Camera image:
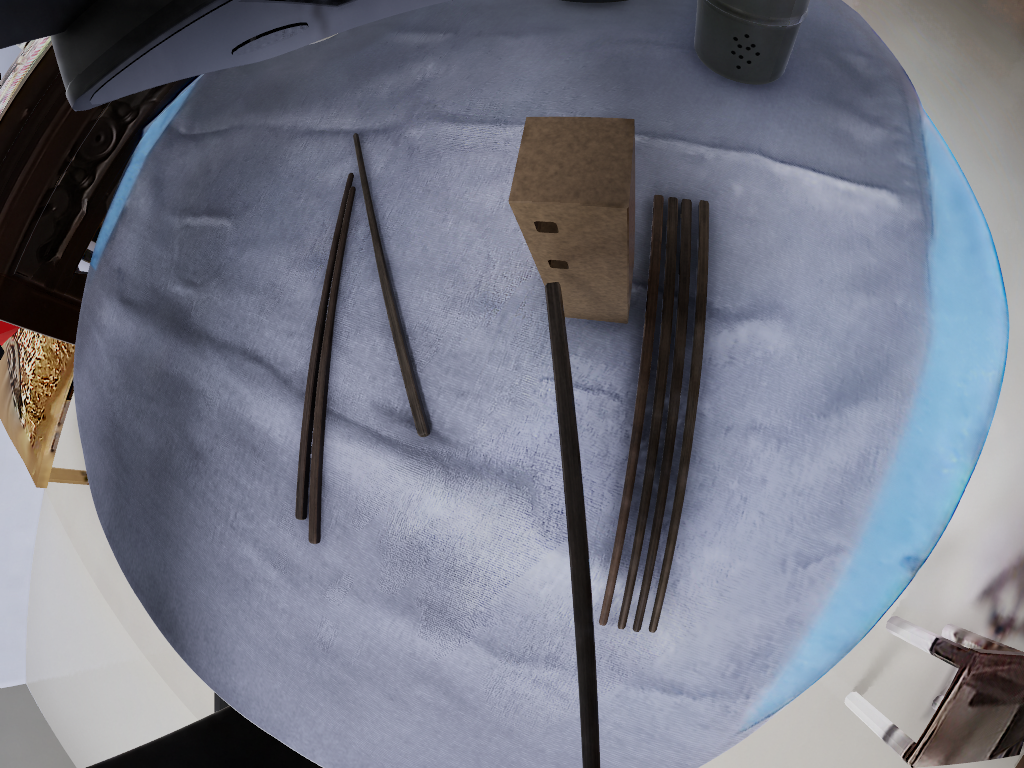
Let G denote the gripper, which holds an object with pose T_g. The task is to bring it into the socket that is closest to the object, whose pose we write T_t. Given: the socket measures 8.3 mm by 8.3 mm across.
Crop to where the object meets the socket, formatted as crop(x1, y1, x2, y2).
crop(470, 230, 630, 390)
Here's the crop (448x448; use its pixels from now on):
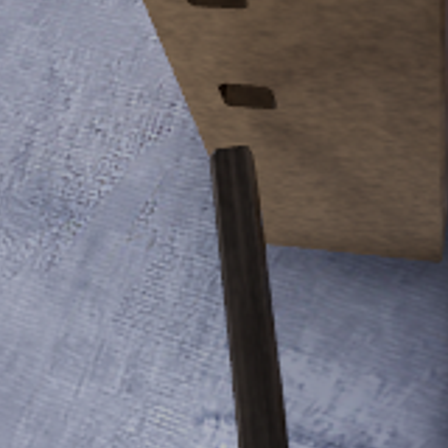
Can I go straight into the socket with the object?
No. Tilt the object's back end 12° to the left and 17° away from the viewer, pivoting on its leading end. Move the object 0.0011 m to the right and 0.0081 m away from the viewer. Then guide it straight in.
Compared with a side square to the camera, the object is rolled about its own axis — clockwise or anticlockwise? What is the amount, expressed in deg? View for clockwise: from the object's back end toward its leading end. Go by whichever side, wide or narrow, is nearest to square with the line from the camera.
Can't tell exactly from this view: somewhere between 21° clockwise and 9° anticlockwise. A closer look or another angle would help.
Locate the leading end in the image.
[231, 154]
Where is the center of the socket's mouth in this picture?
[247, 96]
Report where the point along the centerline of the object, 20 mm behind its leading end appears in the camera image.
[245, 269]
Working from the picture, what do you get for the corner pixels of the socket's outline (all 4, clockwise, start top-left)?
[216, 82], [271, 86], [278, 110], [225, 106]
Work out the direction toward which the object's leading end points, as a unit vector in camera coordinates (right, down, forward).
[-0.04, -0.89, 0.45]
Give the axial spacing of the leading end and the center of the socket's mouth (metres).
0.0131
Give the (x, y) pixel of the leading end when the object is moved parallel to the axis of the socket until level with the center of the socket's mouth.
[244, 72]
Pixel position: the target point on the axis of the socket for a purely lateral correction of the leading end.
[235, 175]
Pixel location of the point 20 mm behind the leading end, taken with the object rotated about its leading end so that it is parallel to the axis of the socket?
[210, 286]
